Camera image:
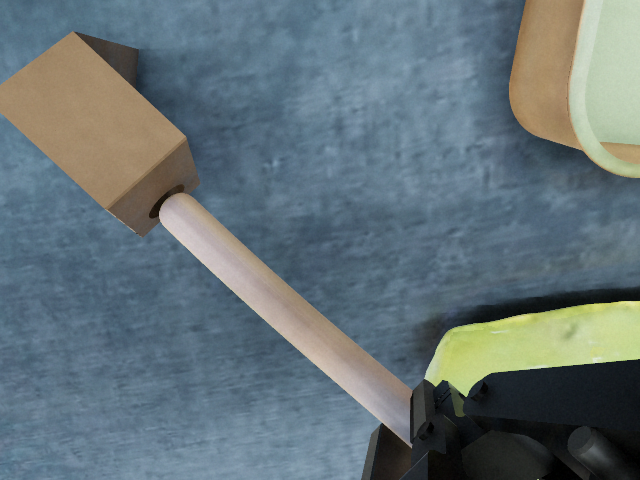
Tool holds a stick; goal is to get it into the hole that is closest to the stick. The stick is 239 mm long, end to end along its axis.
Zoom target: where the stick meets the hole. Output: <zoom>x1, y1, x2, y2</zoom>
<zoom>120, 130, 270, 280</zoom>
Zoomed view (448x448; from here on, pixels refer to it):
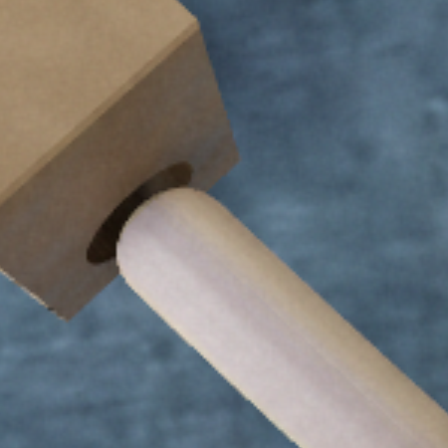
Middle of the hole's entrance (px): (140, 213)
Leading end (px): (148, 220)
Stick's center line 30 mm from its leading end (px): (321, 374)
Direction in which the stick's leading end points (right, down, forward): [-0.75, -0.65, 0.12]
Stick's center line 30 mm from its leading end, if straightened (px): (323, 381)
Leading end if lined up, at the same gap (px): (148, 220)
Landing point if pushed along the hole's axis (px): (140, 212)

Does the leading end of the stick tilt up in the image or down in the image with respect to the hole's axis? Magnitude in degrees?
Down, 1 deg

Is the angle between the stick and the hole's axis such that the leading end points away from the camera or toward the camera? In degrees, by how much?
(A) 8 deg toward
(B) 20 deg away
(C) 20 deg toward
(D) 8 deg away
D
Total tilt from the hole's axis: 8 deg
